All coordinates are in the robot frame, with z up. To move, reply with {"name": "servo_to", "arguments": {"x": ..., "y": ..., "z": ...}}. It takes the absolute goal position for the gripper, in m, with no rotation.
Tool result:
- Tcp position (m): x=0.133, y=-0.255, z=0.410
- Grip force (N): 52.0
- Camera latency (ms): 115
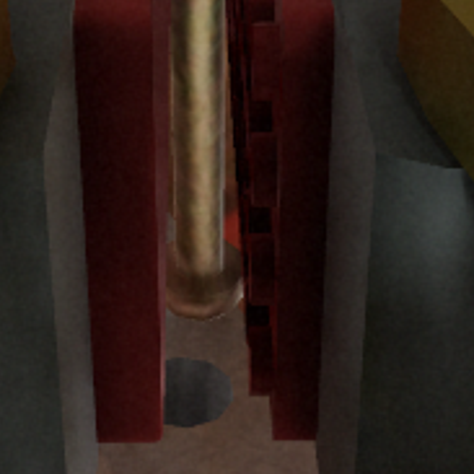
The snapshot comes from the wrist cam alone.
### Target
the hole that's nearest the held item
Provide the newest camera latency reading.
115 ms
